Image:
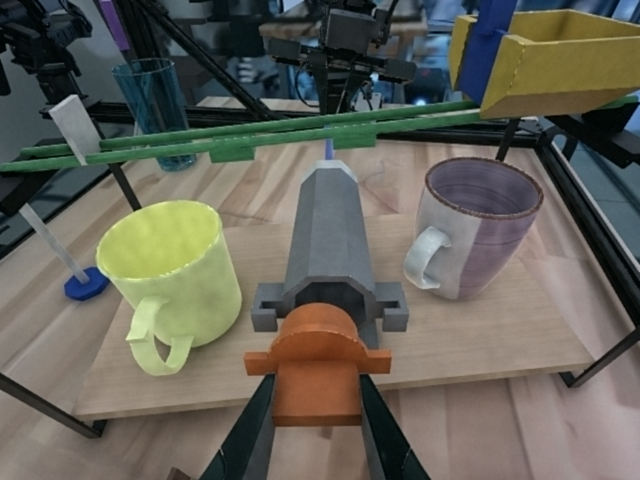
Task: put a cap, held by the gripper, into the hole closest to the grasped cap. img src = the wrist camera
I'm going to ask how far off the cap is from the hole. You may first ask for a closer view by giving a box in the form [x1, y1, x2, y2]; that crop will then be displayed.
[160, 210, 430, 480]
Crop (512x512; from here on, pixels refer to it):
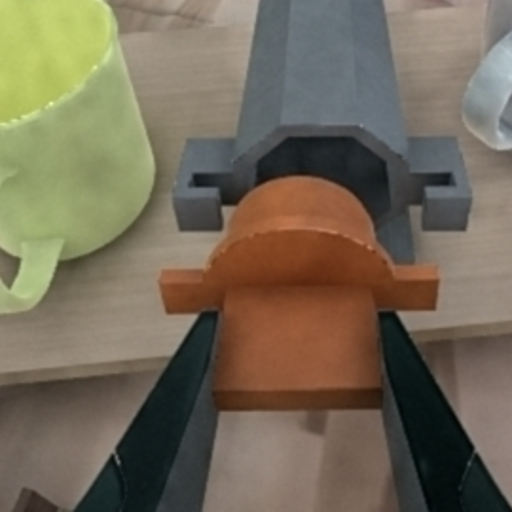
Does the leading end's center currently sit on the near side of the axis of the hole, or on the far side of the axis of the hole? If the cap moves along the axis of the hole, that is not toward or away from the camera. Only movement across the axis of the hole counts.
far side
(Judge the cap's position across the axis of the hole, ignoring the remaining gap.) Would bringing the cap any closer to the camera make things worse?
No
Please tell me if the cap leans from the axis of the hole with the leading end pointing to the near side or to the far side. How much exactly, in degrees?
far side, 4°
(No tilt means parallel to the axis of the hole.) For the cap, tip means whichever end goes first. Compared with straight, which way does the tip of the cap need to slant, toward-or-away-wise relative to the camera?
Toward the camera
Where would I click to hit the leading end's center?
(300, 226)
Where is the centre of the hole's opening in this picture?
(321, 189)
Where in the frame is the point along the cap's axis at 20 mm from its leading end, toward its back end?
(299, 290)
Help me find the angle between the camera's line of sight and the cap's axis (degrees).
47°
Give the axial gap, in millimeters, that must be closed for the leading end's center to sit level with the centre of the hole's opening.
10.1 mm
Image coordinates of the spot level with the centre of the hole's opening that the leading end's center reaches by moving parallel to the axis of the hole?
(301, 196)
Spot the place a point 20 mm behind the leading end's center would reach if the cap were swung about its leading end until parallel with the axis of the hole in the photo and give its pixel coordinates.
(297, 293)
